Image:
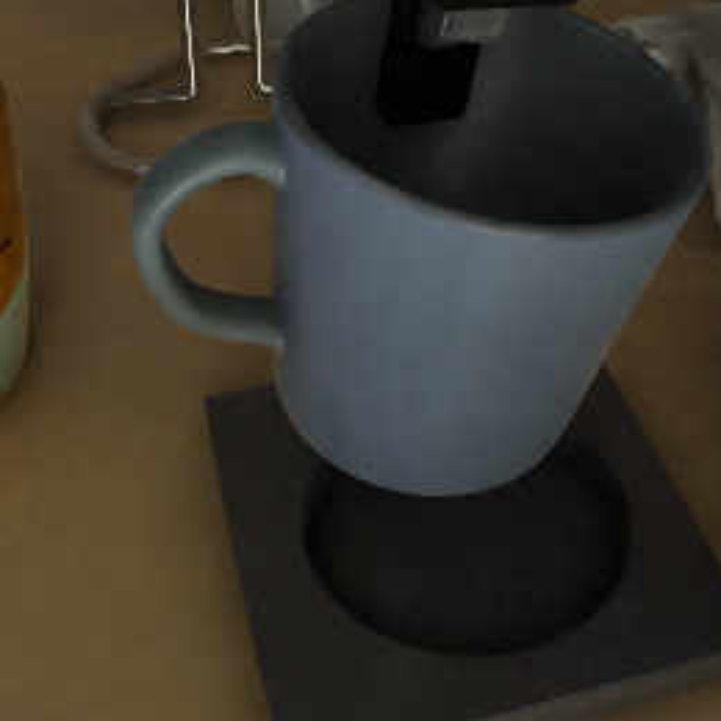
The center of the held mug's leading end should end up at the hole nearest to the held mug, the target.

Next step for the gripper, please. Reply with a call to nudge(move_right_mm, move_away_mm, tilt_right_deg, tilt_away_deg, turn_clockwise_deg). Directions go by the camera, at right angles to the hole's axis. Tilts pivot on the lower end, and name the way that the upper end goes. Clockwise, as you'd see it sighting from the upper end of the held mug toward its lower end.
nudge(13.2, -29.6, -8, 6, 0)
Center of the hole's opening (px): (467, 512)
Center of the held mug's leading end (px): (423, 372)
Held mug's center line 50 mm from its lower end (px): (462, 228)
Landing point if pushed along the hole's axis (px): (422, 427)
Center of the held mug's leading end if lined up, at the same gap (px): (472, 458)
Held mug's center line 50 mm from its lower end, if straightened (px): (431, 210)
